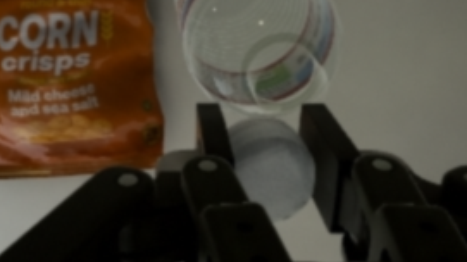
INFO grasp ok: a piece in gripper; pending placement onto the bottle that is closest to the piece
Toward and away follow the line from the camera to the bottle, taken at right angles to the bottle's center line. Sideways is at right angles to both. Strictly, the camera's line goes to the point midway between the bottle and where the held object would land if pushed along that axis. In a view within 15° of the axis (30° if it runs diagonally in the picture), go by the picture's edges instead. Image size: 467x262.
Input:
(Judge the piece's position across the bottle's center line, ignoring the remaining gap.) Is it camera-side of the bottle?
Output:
No.

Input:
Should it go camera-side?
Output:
Yes.

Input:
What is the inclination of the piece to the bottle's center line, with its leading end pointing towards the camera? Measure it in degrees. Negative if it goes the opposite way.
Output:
-4.9

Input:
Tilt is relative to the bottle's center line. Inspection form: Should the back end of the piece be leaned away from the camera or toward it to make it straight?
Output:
The back end should be leaned 4.9° away from the camera.

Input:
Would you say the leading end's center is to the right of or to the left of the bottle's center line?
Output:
left

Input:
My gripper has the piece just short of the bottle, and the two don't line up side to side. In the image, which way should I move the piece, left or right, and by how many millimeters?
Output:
Right, 19.0 mm

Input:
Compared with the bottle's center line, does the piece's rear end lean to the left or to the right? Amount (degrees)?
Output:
right, 2.3°
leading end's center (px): (258, 159)
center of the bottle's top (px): (281, 74)
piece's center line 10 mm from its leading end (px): (265, 174)
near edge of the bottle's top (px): (265, 38)
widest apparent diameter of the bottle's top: 85 px
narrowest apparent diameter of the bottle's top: 75 px
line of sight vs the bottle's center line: 26.5°
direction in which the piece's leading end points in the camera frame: [-0.05, -0.29, 0.95]
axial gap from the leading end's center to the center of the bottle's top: 34.7 mm
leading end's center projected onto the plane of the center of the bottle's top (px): (239, 109)
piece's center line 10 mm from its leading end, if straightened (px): (265, 177)
